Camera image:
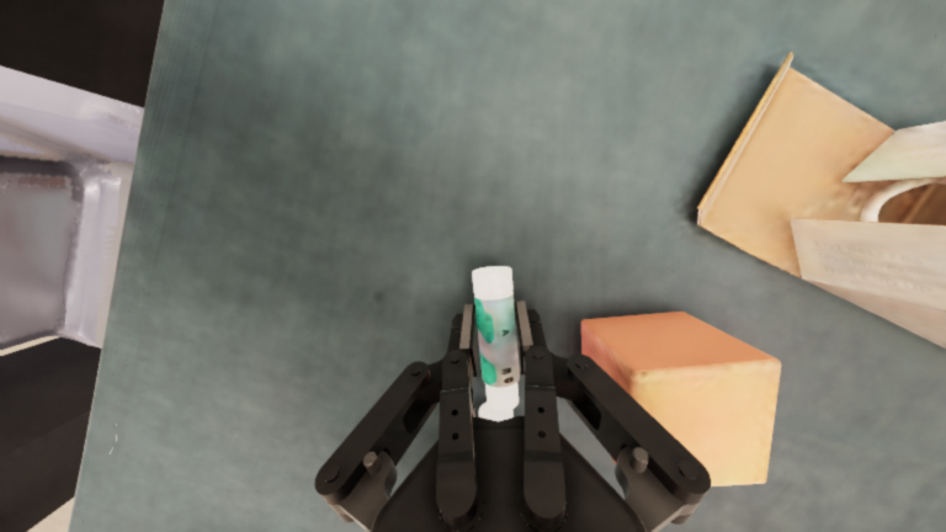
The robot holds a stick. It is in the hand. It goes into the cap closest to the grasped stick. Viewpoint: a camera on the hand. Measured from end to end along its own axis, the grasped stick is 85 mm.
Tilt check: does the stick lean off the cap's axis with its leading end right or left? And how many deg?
right, 1 degree
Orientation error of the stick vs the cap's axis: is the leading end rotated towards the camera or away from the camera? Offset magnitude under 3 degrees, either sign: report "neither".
neither
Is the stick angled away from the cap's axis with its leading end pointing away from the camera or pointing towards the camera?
towards
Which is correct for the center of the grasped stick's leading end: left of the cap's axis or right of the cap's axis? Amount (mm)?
right, 5 mm
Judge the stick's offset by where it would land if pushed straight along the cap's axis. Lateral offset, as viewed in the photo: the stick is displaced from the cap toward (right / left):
Right
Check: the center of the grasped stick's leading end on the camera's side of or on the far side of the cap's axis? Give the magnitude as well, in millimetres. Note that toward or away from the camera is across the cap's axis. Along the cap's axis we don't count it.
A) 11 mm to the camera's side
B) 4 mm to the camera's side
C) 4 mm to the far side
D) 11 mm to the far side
A
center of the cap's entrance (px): [495, 410]
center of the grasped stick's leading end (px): [502, 401]
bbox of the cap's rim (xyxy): [480, 401, 510, 421]
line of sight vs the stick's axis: 56 degrees
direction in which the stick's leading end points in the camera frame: [0.09, 0.98, 0.17]
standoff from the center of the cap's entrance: 15 mm
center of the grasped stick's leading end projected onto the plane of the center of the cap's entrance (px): [504, 422]
